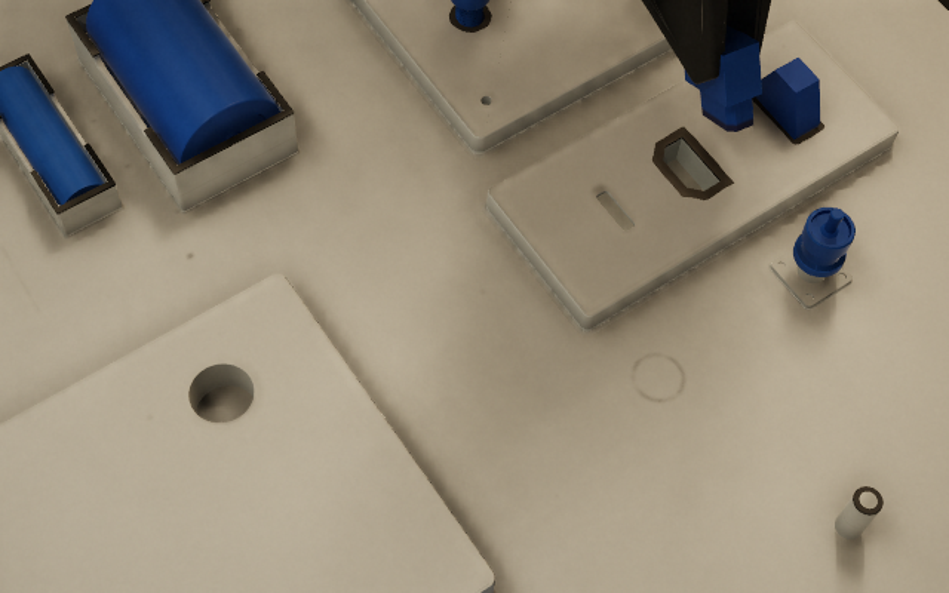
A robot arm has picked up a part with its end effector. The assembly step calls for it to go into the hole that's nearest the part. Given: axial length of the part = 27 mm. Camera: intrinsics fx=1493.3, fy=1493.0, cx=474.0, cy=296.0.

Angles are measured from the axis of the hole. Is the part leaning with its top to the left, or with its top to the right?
Top to the left

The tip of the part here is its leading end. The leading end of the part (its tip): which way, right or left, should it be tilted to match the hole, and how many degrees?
Left, 19°

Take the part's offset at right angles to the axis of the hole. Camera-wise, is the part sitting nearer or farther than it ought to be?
farther

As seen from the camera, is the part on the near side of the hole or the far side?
far

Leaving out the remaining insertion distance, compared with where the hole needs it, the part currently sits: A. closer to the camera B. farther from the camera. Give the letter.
B

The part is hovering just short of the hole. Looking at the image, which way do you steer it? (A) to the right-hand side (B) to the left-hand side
B

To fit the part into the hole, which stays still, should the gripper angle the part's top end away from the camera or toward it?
Angle the top end 21 degrees toward the camera.
